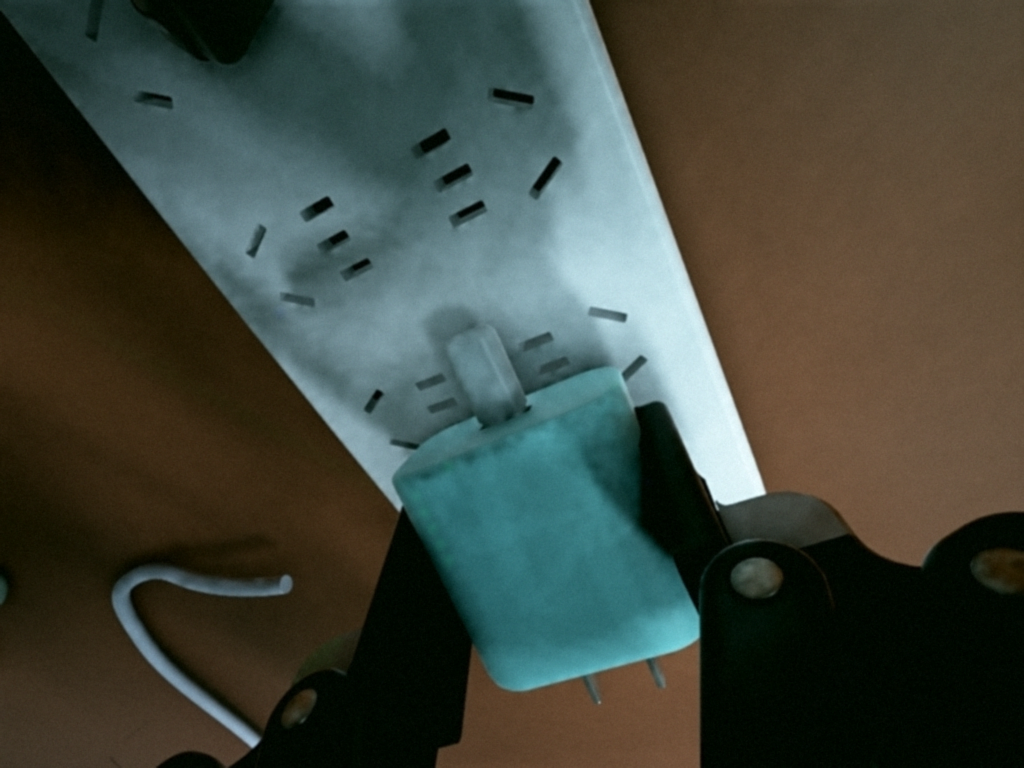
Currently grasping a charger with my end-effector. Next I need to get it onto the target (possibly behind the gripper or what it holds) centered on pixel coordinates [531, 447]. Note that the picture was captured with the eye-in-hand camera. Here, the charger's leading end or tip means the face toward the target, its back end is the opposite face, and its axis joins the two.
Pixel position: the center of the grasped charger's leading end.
(559, 489)

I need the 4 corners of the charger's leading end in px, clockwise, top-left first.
(444, 427), (597, 365), (678, 551), (526, 598)

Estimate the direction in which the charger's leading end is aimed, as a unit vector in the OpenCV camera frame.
[0.16, -0.22, 0.96]

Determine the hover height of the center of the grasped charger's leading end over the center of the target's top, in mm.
11.9 mm

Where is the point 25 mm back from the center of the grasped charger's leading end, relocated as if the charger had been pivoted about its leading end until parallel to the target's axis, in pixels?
(551, 593)

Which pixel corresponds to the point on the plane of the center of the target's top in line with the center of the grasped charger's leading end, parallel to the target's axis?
(563, 451)

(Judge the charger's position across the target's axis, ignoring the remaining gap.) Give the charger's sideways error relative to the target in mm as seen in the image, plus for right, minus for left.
+7.4 mm

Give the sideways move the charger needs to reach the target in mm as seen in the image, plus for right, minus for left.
-7.4 mm

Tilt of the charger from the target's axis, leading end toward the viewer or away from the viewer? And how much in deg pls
away, 21°

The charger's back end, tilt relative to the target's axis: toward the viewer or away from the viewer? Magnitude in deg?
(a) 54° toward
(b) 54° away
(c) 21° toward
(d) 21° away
c

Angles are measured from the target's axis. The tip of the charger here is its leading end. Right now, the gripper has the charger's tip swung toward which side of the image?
Right

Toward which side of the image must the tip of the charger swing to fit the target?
Left
